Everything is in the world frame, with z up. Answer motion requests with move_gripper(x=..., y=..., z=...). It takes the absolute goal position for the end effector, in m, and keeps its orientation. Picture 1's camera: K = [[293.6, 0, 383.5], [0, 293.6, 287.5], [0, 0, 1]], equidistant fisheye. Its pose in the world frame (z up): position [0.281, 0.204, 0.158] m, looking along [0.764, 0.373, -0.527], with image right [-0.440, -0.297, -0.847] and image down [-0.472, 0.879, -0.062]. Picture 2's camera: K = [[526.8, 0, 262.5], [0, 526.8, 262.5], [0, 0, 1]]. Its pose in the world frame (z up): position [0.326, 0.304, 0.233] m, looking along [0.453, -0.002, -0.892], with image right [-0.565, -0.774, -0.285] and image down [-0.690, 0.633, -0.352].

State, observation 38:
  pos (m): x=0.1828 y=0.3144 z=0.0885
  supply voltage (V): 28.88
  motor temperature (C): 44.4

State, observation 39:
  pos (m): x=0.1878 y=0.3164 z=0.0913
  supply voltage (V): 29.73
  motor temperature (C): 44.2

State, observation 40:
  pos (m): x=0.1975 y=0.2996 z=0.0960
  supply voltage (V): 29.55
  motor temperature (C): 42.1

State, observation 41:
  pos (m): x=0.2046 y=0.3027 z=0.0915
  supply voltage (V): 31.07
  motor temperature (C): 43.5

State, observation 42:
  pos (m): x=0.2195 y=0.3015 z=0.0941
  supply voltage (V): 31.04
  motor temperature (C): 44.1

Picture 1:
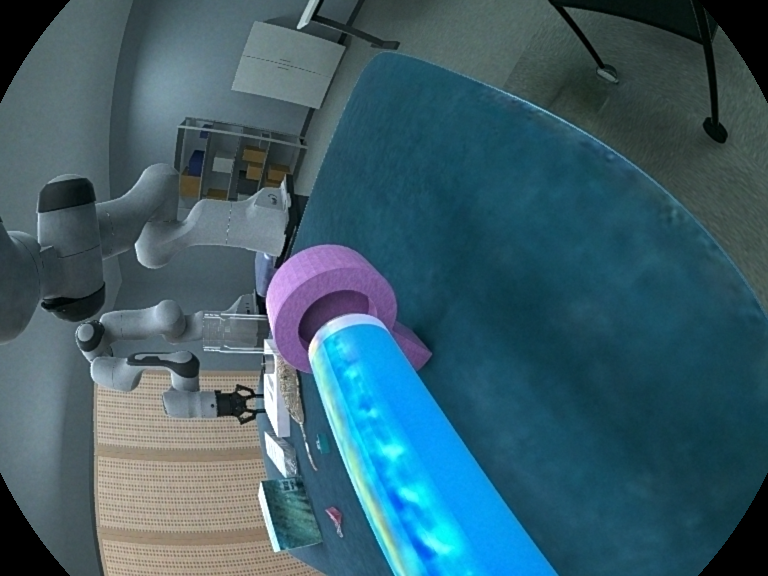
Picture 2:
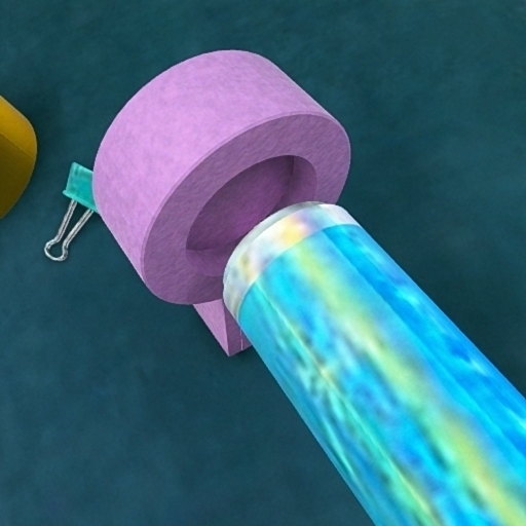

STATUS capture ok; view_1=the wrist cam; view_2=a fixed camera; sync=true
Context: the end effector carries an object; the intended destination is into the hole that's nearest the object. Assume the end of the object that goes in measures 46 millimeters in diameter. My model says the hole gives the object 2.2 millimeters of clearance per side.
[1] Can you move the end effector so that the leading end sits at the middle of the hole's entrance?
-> move_gripper(x=0.2344, y=0.3011, z=0.0937)
